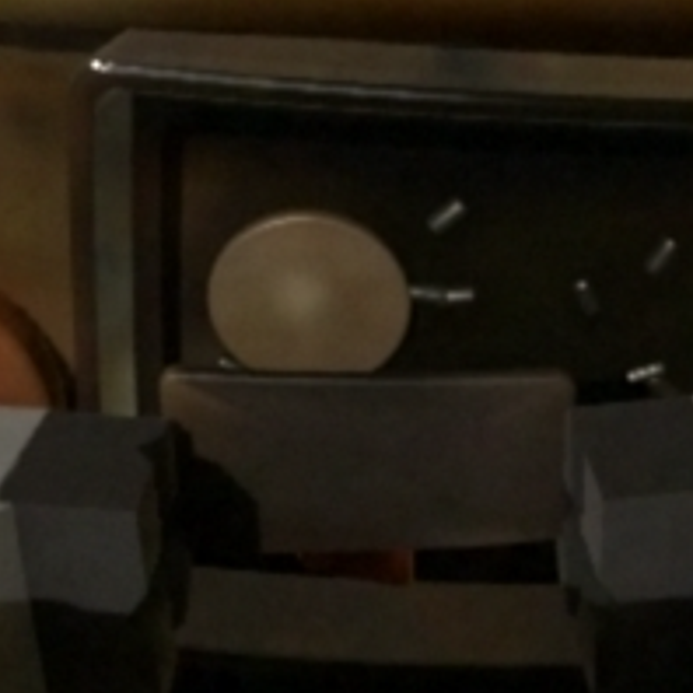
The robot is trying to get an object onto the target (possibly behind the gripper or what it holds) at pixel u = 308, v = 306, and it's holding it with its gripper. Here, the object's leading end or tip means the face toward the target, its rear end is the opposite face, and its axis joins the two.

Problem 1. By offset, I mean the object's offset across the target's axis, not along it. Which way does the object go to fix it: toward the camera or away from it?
Away from the camera, 2.7 mm.

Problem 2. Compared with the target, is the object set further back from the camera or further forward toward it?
Further forward

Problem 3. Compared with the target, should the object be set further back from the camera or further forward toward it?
Further back

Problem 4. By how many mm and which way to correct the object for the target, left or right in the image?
6.3 mm left

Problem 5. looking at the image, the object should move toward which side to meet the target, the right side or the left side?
the left side

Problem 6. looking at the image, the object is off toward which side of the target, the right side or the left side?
the right side

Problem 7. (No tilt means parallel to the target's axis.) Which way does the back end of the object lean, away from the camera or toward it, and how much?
Toward the camera, 8 degrees.

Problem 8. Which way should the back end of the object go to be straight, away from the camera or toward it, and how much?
Away from the camera, 8 degrees.
